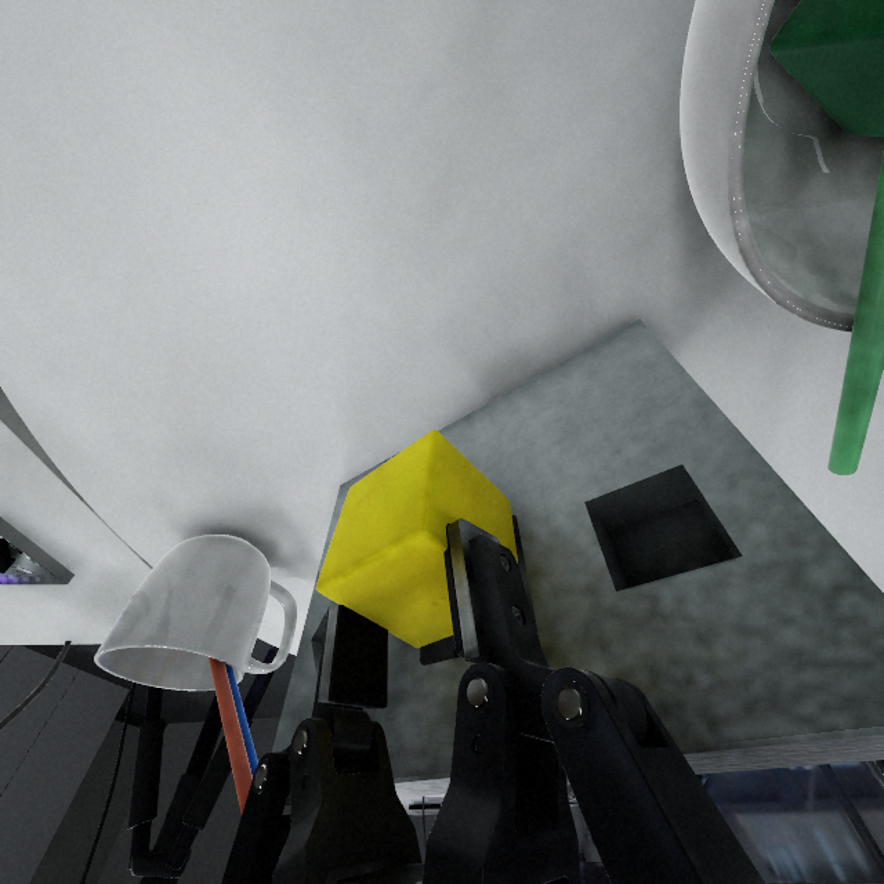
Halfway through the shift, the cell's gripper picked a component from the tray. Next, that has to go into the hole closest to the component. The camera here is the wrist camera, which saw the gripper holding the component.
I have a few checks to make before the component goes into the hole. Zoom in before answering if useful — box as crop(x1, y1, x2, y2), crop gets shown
crop(320, 460, 590, 730)
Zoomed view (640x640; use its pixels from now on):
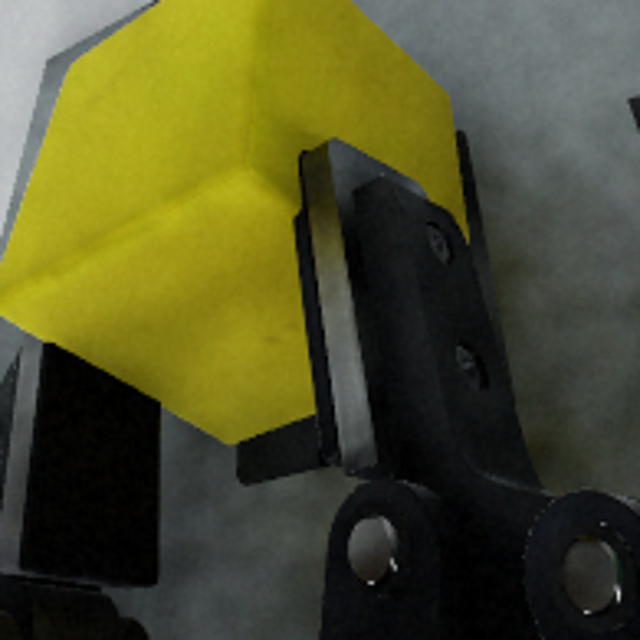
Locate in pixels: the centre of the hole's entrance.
(356, 297)
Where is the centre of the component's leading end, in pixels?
(347, 262)
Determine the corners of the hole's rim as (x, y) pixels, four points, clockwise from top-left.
(245, 214), (465, 125), (518, 419), (235, 490)
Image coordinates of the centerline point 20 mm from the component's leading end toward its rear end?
(269, 204)
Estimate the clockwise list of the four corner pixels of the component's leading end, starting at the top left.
(252, 199), (453, 94), (489, 355), (228, 452)
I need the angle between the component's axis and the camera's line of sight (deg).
50
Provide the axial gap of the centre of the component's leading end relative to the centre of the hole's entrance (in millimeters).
6.8
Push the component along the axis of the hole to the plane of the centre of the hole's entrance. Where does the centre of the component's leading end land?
(369, 278)
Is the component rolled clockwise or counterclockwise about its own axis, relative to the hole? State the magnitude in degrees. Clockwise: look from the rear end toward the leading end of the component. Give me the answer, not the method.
1° counterclockwise
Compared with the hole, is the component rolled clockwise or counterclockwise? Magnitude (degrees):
1° counterclockwise
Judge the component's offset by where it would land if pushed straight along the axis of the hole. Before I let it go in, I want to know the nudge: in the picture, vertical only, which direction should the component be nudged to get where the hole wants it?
Down
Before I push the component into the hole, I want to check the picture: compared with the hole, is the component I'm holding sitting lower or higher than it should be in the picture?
higher
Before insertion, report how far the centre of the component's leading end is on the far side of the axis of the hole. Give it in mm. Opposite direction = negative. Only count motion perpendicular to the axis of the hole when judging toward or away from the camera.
-0.1
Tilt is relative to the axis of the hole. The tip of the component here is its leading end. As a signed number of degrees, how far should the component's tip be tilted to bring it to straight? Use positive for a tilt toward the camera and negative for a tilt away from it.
-8°
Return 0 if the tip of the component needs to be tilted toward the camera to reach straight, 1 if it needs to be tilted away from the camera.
1
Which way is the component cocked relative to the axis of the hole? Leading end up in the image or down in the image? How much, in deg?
1° down
